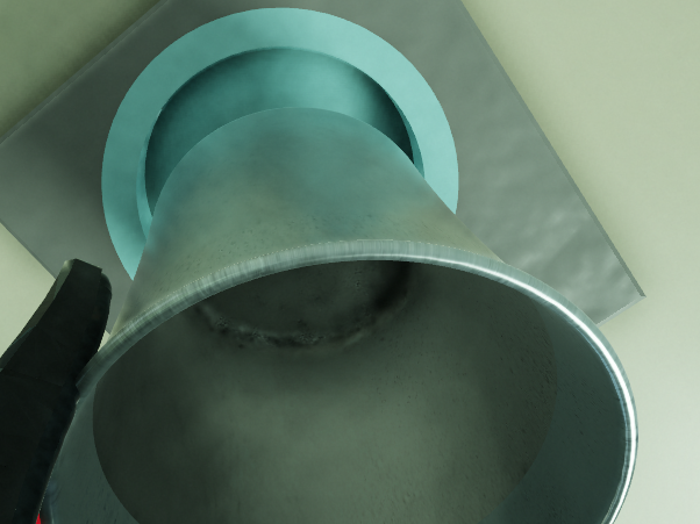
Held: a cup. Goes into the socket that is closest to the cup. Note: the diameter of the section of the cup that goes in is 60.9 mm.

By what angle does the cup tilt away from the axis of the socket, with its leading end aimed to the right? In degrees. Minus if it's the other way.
-2

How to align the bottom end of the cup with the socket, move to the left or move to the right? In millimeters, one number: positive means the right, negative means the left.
-1.4

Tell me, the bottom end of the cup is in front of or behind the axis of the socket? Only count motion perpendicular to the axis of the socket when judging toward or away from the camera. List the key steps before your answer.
Leading end at [292, 236], socket at [281, 197]
Gap along the axis ≈ 11.8 mm
Pushed straight in, it lands at [290, 220]
Its miss has a component of 23.5 px away from the viewer
Scale that way ≈ 4.18 px/mm
Offset = 23.5 / 4.18 = 5.6 mm
Answer: Behind

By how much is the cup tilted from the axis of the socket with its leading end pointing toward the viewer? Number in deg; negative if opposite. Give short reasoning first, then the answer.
If it were straight, the cup would be seen about 19° from end-on
It's seen about 27° from end-on
Its tail end leans 27 - 19 = 8° away from the viewer, so its leading end points toward the viewer
Answer: 8
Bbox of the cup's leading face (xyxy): [159, 107, 421, 344]
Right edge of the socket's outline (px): [425, 183]
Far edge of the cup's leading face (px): [301, 343]
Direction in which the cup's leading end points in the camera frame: [-0.10, -0.52, 0.85]
